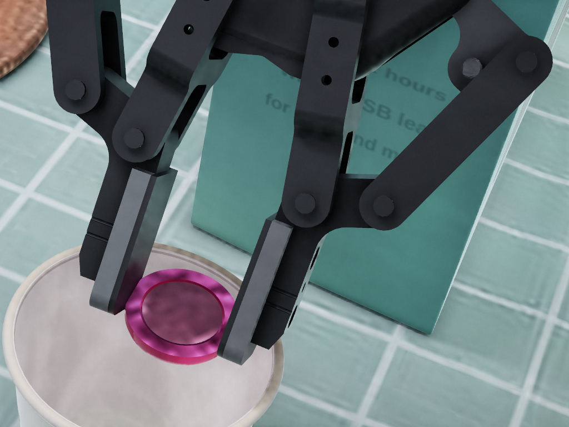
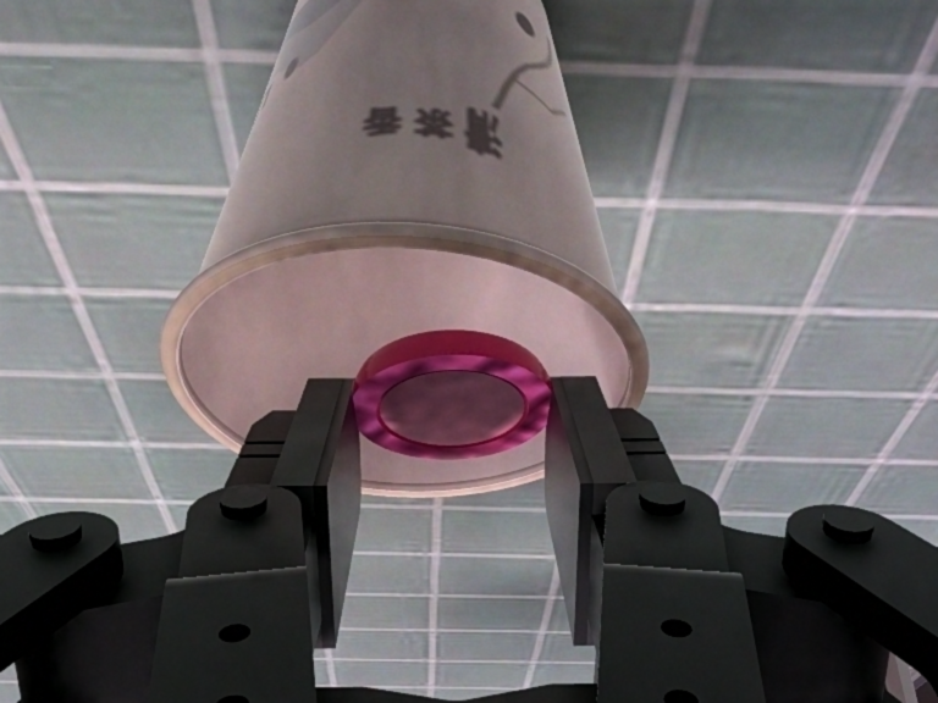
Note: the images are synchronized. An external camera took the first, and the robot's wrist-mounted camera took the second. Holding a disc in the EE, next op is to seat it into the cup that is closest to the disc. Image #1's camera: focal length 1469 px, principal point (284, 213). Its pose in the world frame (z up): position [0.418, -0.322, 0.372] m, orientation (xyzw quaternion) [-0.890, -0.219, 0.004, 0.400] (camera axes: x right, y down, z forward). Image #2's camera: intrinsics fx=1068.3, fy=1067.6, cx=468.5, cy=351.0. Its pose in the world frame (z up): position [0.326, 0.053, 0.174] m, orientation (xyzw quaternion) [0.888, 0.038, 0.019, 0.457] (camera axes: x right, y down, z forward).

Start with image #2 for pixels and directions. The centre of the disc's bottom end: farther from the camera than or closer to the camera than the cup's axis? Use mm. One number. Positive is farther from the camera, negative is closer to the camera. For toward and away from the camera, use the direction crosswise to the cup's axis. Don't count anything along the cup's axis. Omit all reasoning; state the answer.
-5.8
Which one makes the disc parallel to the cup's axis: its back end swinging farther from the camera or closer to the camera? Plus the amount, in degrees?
Closer, 1 degree
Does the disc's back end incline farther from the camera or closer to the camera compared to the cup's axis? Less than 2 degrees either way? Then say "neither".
neither
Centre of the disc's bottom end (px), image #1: (179, 326)
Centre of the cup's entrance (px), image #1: (146, 336)
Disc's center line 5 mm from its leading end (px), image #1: (182, 314)
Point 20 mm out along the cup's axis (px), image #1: (154, 284)
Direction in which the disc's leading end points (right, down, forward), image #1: [-0.18, 0.70, 0.69]
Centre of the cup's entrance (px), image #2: (407, 387)
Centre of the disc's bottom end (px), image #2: (452, 377)
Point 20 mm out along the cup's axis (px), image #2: (402, 504)
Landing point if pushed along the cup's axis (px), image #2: (452, 367)
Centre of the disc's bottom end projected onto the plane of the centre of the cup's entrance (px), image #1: (178, 331)
